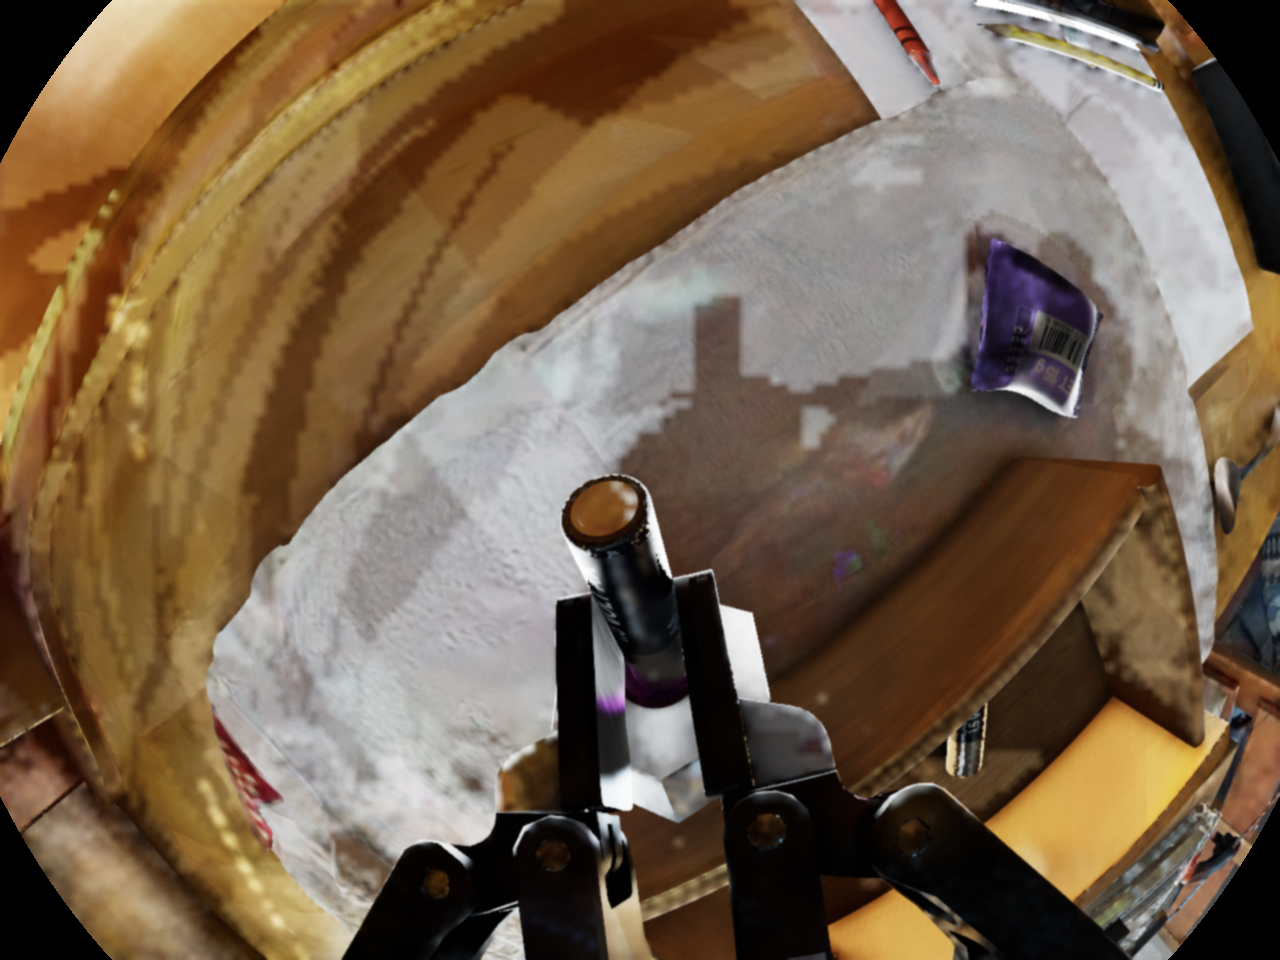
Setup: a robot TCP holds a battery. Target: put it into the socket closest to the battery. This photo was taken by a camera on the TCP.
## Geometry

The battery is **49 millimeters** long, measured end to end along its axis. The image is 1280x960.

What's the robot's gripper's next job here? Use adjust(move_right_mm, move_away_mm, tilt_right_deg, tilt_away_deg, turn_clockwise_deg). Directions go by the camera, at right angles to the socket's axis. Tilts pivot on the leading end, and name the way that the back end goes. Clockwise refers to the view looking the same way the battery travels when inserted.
adjust(-1.5, -0.7, 2, 9, 0)
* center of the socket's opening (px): [657, 670]
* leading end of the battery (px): [662, 662]
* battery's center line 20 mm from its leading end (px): [647, 616]
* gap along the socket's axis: 1.5 mm
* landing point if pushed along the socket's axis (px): [663, 666]
